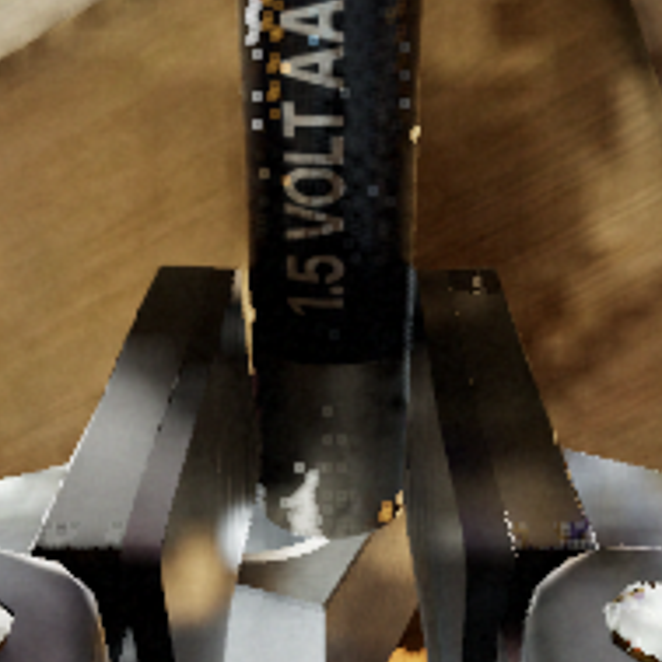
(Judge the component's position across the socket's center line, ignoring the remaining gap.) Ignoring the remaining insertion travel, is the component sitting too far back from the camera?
No.

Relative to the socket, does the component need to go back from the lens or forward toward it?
Back from the lens, 4.6 mm.

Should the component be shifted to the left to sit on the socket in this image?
Yes

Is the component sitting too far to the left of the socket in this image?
No

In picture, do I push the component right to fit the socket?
No
